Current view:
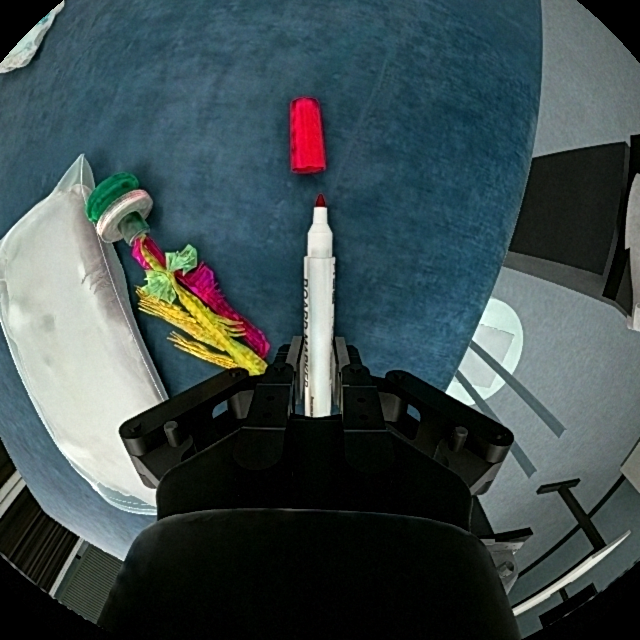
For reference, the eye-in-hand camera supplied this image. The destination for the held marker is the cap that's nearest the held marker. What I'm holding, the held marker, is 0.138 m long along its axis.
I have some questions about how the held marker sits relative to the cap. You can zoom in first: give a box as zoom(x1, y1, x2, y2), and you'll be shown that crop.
zoom(270, 160, 380, 270)
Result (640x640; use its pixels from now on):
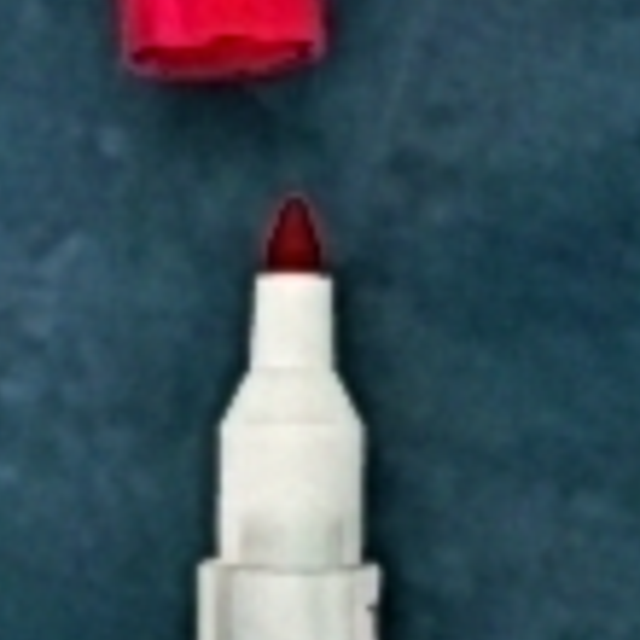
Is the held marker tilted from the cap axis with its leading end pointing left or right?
right
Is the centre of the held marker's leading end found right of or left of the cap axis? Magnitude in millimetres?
5 mm right
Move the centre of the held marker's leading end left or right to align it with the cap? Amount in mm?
5 mm left
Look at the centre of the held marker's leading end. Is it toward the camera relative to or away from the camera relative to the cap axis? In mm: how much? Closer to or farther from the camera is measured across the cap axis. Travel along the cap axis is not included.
Can't tell exactly from this view: probably between 8 mm toward and 3 mm away. A closer look or another angle would help.
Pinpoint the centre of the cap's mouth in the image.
[225, 56]
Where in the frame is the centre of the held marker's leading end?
[294, 199]
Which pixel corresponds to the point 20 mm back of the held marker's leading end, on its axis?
[291, 426]
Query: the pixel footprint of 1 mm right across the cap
11.6
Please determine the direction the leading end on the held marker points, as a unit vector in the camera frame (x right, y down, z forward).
[0.01, -0.95, -0.30]
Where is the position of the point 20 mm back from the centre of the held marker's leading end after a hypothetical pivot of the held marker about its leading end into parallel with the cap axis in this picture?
[308, 426]
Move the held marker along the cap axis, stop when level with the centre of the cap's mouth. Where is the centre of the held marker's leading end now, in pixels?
[285, 48]
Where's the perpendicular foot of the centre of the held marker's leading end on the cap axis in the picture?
[234, 205]
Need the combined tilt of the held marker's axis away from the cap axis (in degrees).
4
